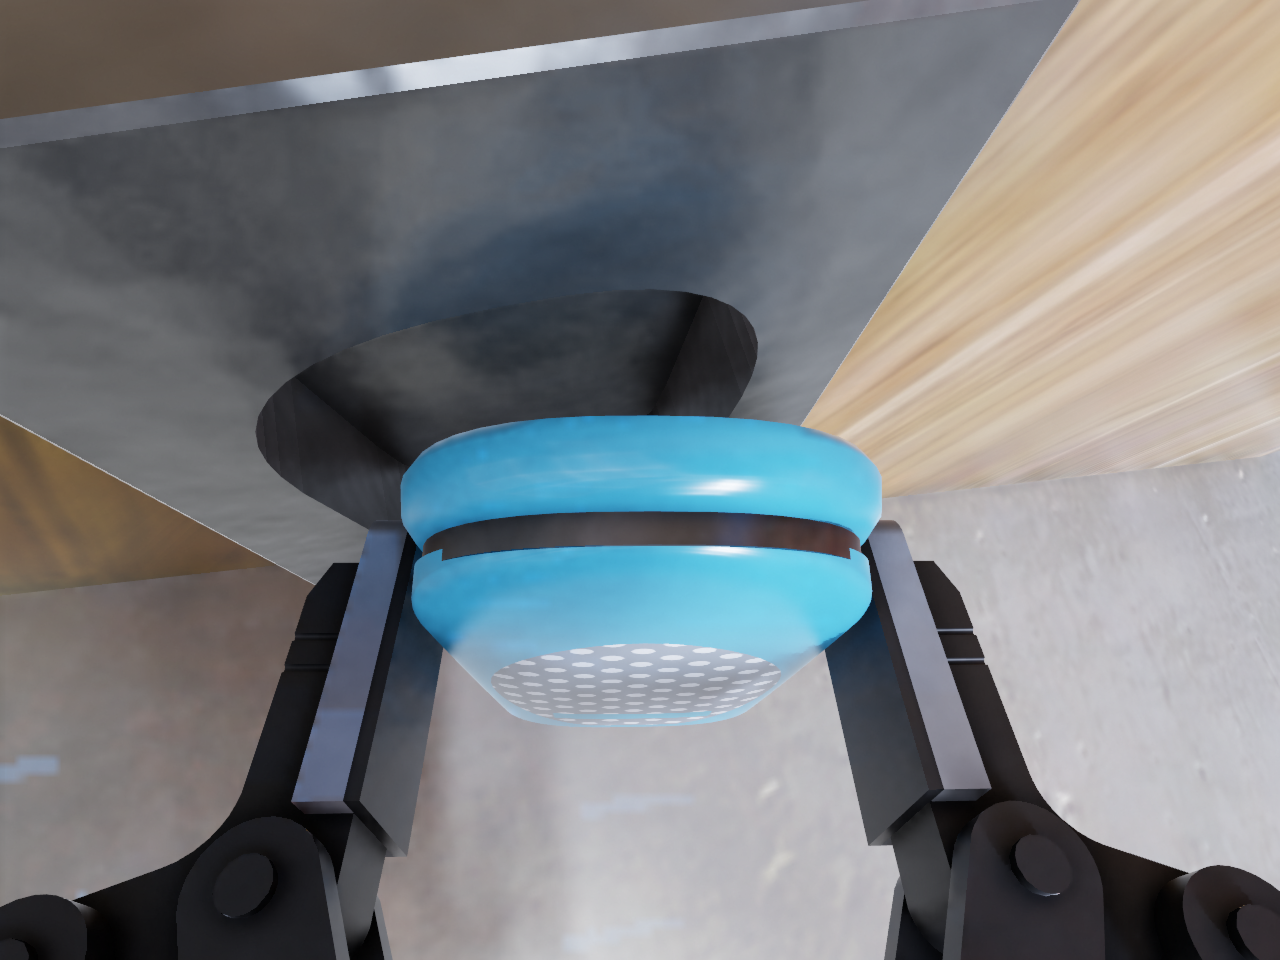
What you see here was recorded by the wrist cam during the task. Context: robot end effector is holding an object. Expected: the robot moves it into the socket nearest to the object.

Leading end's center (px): [635, 513]
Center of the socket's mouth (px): [535, 460]
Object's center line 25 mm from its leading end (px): [637, 692]
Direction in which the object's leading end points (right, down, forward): [-0.01, -0.95, 0.32]
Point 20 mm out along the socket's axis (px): [567, 595]
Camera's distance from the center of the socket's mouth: 10.1 cm
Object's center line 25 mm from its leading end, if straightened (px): [683, 685]
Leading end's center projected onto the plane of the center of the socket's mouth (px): [618, 452]
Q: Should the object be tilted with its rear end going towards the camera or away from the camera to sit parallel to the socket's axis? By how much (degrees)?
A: 0 degrees
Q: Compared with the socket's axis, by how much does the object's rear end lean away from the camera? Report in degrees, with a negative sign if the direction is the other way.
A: 0
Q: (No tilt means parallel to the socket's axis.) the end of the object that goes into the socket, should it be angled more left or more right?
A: left
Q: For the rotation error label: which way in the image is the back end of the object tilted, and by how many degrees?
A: Left, 14°
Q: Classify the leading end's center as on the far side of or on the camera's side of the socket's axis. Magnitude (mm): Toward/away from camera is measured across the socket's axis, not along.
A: Far side, 5 mm
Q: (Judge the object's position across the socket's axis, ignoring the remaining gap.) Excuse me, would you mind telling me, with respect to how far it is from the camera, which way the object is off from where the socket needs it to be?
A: Too far from the camera
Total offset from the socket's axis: 13 mm
